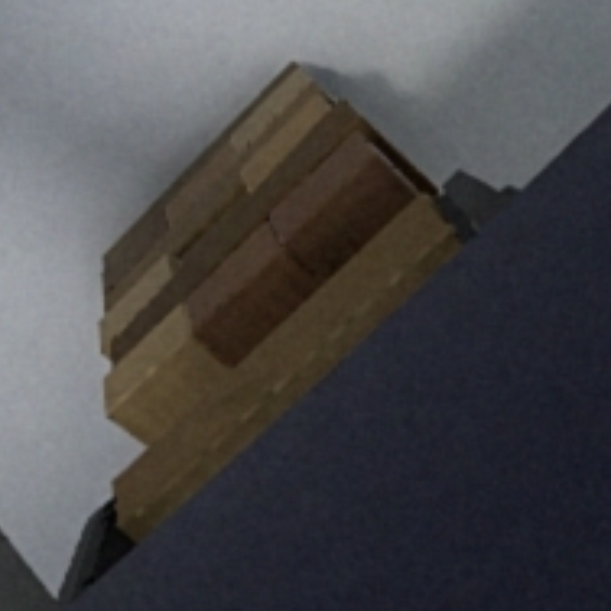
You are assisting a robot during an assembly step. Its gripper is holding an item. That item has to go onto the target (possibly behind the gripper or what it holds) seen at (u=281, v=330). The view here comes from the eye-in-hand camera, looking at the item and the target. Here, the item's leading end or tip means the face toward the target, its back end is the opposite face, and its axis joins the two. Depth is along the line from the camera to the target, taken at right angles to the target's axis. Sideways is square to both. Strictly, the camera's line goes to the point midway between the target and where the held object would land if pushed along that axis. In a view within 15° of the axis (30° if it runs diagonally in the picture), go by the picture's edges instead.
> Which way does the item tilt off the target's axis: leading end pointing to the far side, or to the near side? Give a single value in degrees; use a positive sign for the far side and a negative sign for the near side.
-1

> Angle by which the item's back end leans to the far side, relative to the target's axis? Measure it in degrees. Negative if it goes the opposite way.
+1
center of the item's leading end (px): (306,383)
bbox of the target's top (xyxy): [188, 244, 371, 408]
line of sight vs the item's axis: 34°
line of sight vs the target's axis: 30°
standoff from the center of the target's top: 20.9 mm
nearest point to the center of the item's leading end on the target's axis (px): (306,392)
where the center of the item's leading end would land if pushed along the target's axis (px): (281,321)
